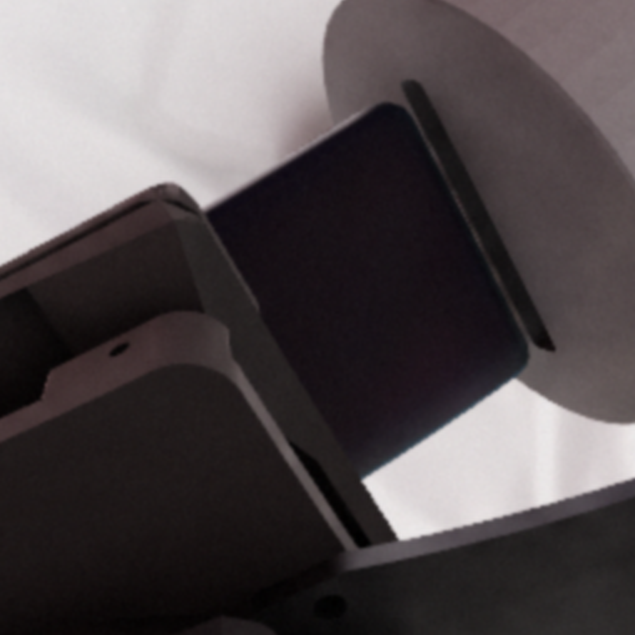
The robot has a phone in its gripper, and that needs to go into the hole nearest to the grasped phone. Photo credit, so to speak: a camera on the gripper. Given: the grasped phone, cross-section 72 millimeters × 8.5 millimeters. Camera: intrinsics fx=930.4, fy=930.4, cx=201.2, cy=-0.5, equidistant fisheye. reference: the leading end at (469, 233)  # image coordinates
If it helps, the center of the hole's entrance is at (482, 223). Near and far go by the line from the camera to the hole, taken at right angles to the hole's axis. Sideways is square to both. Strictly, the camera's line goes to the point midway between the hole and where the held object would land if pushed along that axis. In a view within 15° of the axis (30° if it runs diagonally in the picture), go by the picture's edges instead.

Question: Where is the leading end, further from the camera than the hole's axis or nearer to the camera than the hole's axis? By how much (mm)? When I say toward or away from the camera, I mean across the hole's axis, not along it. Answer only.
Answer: 0.0 mm
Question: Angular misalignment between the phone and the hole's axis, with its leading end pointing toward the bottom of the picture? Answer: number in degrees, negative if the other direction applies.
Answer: 3
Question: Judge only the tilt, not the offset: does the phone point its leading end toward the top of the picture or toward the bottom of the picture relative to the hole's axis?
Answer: Down
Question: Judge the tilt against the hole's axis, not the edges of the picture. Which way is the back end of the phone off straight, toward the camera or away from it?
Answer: Away from the camera, by 8°.
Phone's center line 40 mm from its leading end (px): (314, 334)
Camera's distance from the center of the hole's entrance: 20.8 cm
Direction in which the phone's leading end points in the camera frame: [0.86, -0.49, 0.16]
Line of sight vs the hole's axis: 66°
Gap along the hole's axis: 3.9 mm
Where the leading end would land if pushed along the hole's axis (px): (482, 223)
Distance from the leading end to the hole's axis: 0.0 mm
